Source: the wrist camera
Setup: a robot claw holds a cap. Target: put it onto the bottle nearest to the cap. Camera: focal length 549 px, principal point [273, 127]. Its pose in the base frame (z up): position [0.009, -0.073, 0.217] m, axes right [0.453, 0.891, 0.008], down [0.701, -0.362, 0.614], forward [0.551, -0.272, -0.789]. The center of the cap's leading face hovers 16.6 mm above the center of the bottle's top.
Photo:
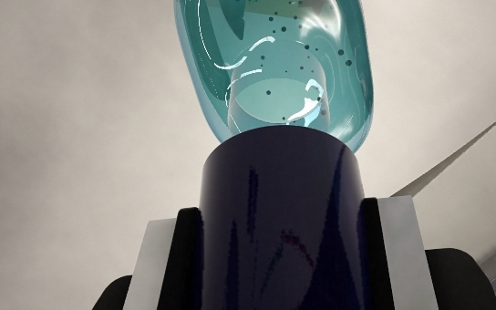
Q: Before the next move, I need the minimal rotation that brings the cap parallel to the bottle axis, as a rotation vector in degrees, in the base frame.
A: [-3, -9, 0]
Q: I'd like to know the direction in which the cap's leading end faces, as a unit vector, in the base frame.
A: [-0.15, 0.05, -0.99]
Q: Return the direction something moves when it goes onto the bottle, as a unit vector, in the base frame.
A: [0.00, 0.00, -1.00]
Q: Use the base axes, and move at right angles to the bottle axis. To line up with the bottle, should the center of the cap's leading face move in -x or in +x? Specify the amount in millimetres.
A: -x, 4.6 mm
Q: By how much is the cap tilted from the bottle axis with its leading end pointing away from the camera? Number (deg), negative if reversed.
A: -9
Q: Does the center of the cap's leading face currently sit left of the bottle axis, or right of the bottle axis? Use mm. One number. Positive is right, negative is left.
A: +0.4
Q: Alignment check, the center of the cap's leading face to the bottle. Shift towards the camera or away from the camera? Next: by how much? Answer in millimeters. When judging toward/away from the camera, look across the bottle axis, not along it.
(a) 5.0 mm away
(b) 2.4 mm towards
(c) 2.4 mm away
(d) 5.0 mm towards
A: d
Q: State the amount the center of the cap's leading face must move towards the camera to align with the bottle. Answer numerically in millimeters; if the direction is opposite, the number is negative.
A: +5.0
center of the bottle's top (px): [275, 84]
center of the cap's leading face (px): [280, 177]
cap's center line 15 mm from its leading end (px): [285, 273]
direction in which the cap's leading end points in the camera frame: [-0.03, -0.73, 0.68]
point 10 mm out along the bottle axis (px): [276, 121]
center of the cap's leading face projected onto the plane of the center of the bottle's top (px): [278, 108]
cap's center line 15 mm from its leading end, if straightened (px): [283, 262]
